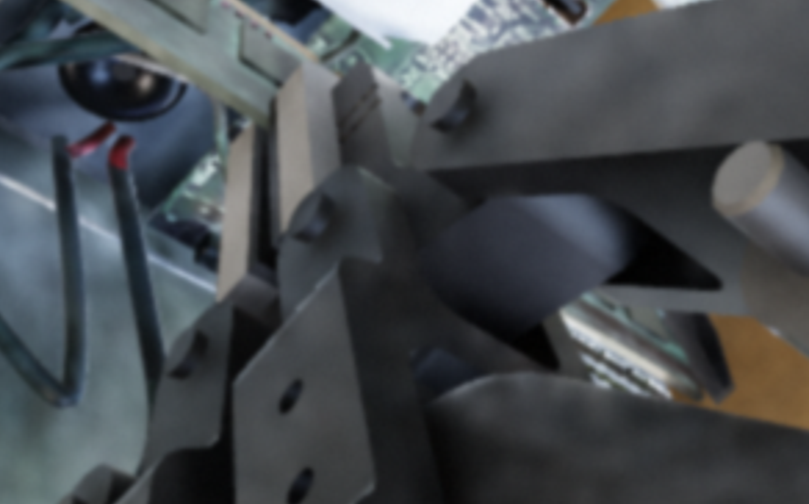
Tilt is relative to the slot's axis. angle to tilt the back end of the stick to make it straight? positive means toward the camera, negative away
+2°
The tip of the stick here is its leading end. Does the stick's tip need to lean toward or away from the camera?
It needs to lean away from the camera.
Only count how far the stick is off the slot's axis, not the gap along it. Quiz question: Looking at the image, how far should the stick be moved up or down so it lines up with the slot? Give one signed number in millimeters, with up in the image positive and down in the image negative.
+3.7 mm
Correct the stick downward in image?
No
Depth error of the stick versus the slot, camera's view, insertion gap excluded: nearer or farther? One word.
nearer
